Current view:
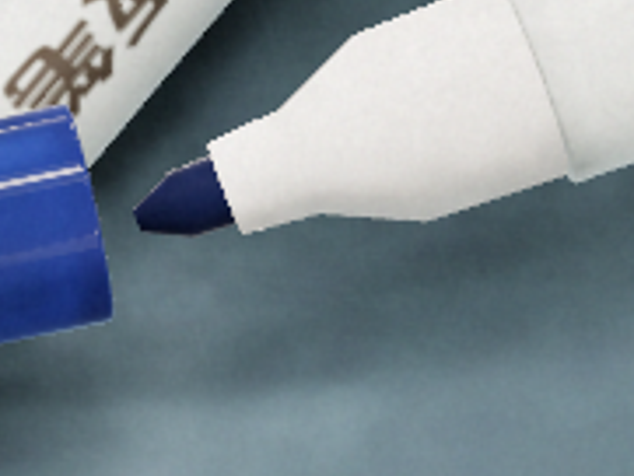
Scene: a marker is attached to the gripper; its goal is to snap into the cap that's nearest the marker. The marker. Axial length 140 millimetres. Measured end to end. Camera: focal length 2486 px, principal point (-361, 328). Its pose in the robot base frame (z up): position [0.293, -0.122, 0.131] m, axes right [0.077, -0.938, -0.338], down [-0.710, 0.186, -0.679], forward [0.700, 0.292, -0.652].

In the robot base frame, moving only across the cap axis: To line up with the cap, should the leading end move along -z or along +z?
+z
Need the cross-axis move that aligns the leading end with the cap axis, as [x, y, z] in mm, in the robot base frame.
[-0.1, -0.2, 1.8]
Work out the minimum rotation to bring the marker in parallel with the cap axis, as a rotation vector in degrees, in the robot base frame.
[12, 2, 1]
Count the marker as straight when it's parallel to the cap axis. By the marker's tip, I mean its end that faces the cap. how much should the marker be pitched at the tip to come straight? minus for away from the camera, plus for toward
+9°
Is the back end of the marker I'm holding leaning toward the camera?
Yes.
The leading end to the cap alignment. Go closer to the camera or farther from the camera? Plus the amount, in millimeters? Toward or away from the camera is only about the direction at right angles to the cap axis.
Can't tell exactly from this view: probably between 10.0 mm closer and 5.0 mm farther. I'd look again from closer, or from another side.
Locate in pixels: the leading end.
(137, 221)
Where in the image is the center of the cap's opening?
(89, 212)
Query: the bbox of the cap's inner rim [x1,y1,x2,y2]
[68, 114, 111, 309]
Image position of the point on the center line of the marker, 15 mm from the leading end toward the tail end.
(360, 139)
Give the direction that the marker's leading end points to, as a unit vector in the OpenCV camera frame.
[-0.90, 0.34, 0.27]
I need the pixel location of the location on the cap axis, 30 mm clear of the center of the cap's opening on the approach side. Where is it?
(553, 112)
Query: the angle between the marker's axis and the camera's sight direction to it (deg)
86
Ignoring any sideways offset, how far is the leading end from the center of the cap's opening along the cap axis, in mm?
3.0 mm
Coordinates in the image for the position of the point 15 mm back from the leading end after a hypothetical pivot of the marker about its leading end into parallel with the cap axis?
(366, 172)
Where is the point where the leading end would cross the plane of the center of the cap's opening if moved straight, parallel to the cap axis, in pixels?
(92, 230)
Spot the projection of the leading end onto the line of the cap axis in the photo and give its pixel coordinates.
(135, 202)
